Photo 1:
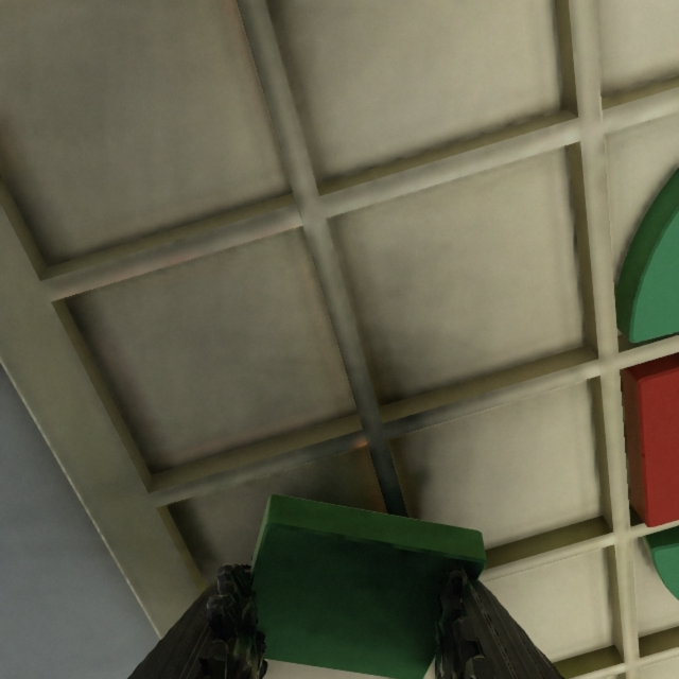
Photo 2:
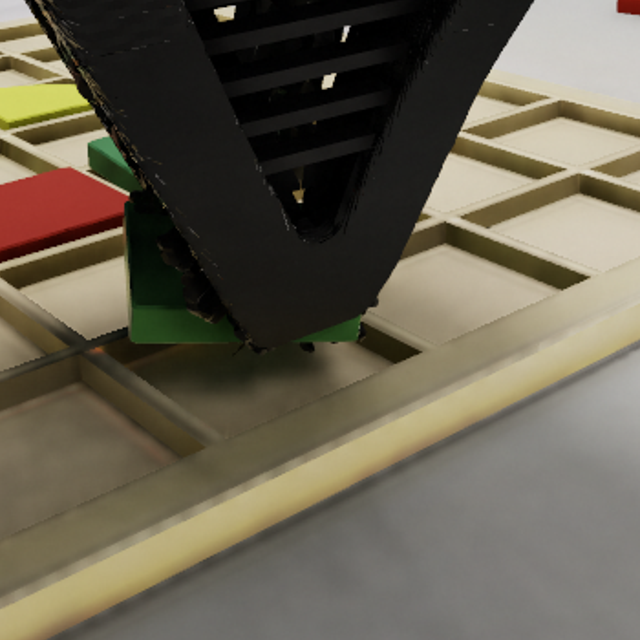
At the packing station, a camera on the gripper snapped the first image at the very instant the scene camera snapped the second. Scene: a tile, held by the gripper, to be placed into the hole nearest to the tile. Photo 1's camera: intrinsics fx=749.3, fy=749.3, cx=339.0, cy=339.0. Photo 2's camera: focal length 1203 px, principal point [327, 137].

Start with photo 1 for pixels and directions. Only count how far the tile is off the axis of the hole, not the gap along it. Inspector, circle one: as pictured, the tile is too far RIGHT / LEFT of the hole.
Right
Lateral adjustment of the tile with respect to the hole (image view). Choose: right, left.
Left
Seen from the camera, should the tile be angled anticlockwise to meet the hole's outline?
Yes
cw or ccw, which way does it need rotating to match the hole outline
ccw
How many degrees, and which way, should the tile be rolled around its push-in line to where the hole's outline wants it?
28° counterclockwise.
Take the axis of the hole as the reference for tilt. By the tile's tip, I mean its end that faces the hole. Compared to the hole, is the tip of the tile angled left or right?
Right.
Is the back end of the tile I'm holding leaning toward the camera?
No.
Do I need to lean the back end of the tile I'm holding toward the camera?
Yes.
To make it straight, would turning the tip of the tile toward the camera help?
No
